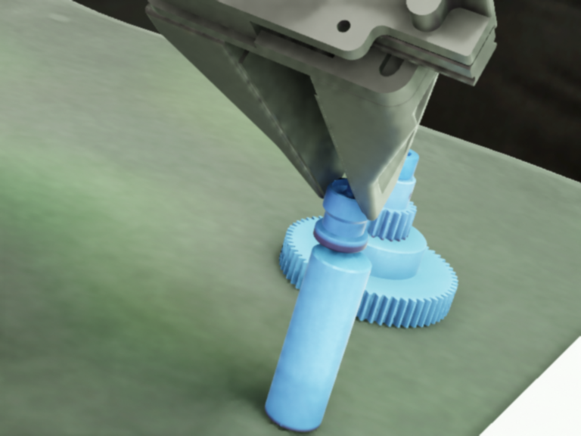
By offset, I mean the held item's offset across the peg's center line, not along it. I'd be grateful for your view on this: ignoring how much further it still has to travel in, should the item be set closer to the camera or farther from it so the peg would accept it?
closer
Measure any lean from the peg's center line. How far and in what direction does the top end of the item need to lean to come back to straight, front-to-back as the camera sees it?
4° away from the camera
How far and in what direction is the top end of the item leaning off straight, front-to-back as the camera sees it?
4° toward the camera
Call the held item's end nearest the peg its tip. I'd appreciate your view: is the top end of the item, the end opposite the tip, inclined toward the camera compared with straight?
Yes
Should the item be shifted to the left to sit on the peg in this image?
No
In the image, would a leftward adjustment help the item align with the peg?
No
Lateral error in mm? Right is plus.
-2.0 mm
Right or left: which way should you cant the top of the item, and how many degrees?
Right, 2 degrees
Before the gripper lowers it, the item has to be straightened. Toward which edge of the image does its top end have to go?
Right
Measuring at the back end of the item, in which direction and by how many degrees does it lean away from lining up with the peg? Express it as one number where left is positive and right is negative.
+2°
